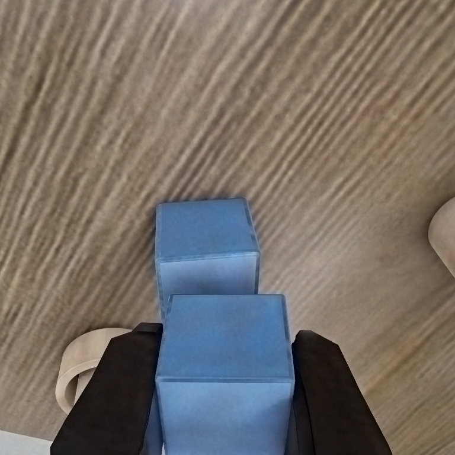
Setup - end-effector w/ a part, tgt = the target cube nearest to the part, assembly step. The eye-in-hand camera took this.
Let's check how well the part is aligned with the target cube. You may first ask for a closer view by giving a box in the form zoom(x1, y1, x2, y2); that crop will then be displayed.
zoom(70, 185, 340, 455)
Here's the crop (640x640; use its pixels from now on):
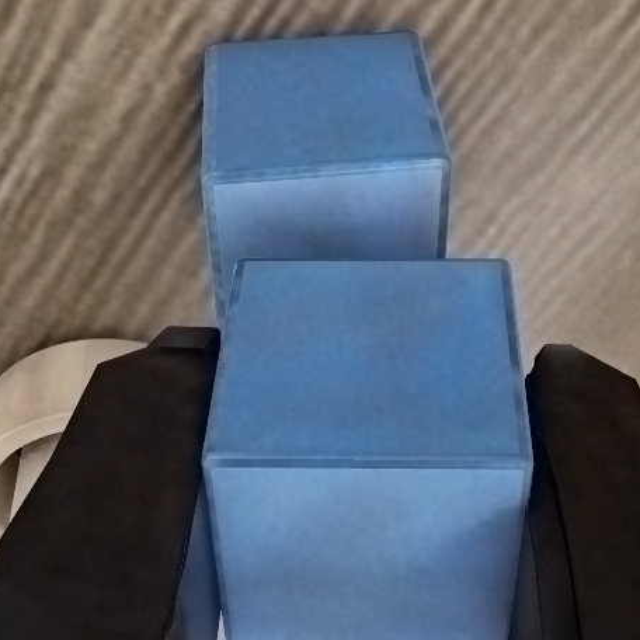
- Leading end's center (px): [373, 352]
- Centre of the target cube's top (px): [330, 266]
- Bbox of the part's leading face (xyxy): [234, 252, 511, 441]
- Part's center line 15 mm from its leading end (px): [370, 461]
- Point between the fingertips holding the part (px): [371, 412]
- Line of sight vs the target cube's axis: 43.3°
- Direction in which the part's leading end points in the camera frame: [0.02, -0.57, 0.82]
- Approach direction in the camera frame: [-0.10, -0.57, 0.81]
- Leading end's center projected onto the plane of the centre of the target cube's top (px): [362, 275]
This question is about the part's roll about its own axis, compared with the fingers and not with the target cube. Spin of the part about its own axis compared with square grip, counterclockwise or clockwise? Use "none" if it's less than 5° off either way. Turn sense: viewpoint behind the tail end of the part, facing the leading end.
none
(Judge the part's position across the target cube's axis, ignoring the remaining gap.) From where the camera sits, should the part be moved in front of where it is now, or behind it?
in front
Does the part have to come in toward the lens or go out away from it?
in
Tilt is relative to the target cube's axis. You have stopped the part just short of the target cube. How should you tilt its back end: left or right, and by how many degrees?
Right, 6.8°
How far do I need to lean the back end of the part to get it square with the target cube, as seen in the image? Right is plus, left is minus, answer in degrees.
6.8°
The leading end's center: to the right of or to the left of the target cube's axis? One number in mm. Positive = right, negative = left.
4
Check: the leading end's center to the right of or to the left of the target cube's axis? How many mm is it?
4 mm right
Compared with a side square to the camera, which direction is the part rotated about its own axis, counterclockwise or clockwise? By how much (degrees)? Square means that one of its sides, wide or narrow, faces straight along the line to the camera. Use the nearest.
1.2° counterclockwise
